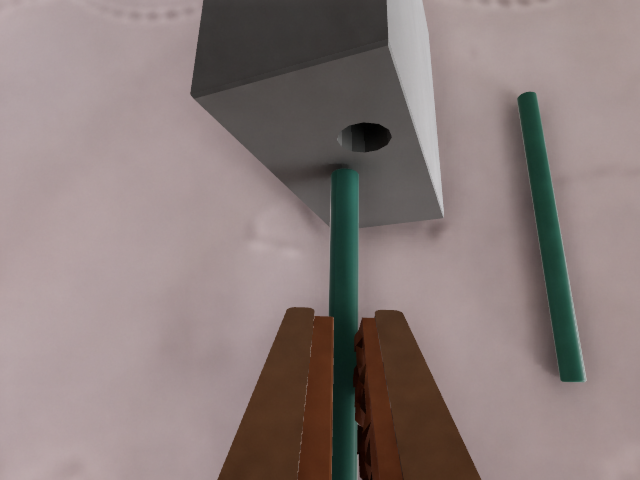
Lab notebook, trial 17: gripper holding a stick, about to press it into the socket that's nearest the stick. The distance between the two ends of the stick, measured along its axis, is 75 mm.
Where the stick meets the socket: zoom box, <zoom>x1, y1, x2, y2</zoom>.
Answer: <zoom>190, 90, 480, 380</zoom>
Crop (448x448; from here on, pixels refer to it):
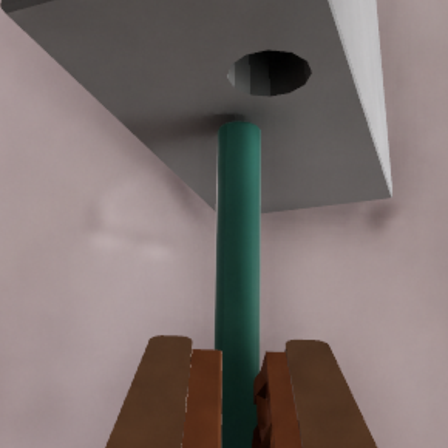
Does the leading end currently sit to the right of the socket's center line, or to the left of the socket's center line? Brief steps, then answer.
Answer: Leading end at [239, 128], socket at [269, 74]
Gap along the axis ≈ 1.1 mm
Pushed straight in, it lands at [239, 119]
Its miss has a component of 30.3 px to the left
Scale that way ≈ 9.13 px/mm
Offset = 30.3 / 9.13 = 3.3 mm
So: left
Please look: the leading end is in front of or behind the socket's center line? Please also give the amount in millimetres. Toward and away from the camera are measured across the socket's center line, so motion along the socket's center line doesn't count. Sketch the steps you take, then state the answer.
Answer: Leading end at [239, 128], socket at [269, 74]
Gap along the axis ≈ 1.1 mm
Pushed straight in, it lands at [239, 119]
Its miss has a component of 44.2 px away from the viewer
Scale that way ≈ 4.7 px/mm
Offset = 44.2 / 4.7 = 9.4 mm
So: behind, 9.4 mm
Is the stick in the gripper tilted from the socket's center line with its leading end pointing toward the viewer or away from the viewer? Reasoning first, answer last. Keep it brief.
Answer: If it were straight, the stick would be seen about 62° from end-on
It's seen about 68° from end-on
Its back end leans 68 - 62 = 6° away from the viewer, so its leading end points toward the viewer
So: toward
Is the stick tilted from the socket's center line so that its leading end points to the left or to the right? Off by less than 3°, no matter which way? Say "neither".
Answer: neither
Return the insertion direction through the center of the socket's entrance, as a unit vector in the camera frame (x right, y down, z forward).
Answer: [0.02, -0.95, 0.32]
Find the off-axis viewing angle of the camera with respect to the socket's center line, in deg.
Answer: 58°
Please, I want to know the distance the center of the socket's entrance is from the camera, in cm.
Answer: 6.9 cm
